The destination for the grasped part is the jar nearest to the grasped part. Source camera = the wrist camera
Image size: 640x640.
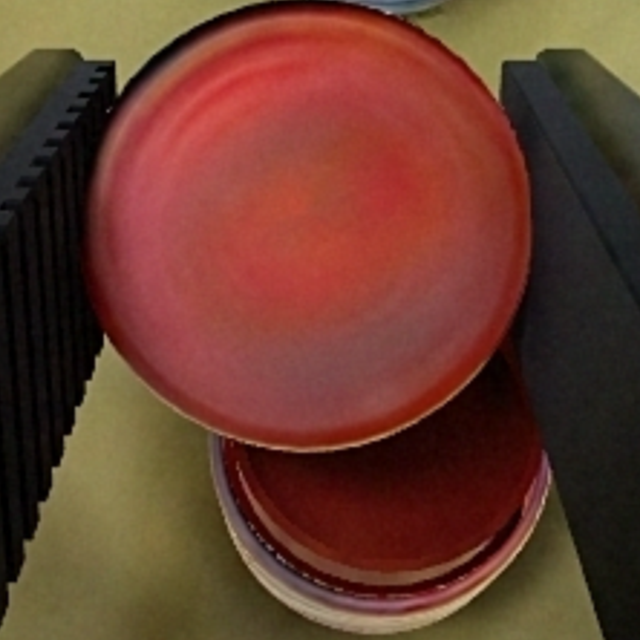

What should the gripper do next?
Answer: Tilt the grasped part's top 13 deg farther from the camera, pivoting on its lower end. Move the grasped part 8 mm right and 9 mm closer to the camera. Then slide it straight on.
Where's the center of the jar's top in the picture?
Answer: (387, 408)
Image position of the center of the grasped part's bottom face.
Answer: (307, 238)
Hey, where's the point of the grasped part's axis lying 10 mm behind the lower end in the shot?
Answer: (305, 218)
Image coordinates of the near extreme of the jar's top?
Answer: (373, 572)
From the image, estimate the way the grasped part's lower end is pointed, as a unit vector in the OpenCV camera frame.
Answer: [0.02, 0.18, 0.98]
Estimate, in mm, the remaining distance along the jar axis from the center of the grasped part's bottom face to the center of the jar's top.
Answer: Unclear when looking along the axis: about 7 to 20 mm. A look from the side would settle it.
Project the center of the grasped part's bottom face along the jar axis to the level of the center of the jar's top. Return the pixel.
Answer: (306, 298)
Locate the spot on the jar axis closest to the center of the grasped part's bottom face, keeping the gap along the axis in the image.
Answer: (398, 361)
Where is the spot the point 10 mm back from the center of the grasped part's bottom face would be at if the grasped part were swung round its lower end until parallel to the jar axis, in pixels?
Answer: (307, 189)
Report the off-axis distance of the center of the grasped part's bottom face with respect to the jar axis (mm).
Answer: 12
